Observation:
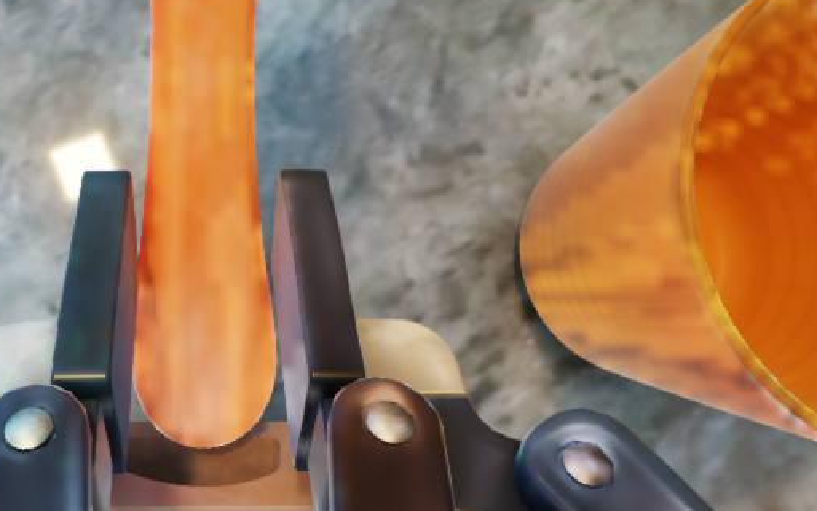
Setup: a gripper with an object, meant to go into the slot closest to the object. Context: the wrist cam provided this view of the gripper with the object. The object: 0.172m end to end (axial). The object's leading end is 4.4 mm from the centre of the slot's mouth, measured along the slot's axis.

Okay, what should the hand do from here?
Tilt the object's back end 9 degrees farther from the camera, pivoting on its leading end. Shift the object 1.9 mm closer to the camera. Then push it straight in.
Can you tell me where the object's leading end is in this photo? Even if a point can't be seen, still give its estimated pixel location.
(201, 434)
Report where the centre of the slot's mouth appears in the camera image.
(200, 460)
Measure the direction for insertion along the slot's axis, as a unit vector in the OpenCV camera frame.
[-0.04, 0.89, 0.45]
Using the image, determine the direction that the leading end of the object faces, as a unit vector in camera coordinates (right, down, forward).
[-0.04, 0.81, 0.59]
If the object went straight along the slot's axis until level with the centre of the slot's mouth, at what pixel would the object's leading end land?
(201, 453)
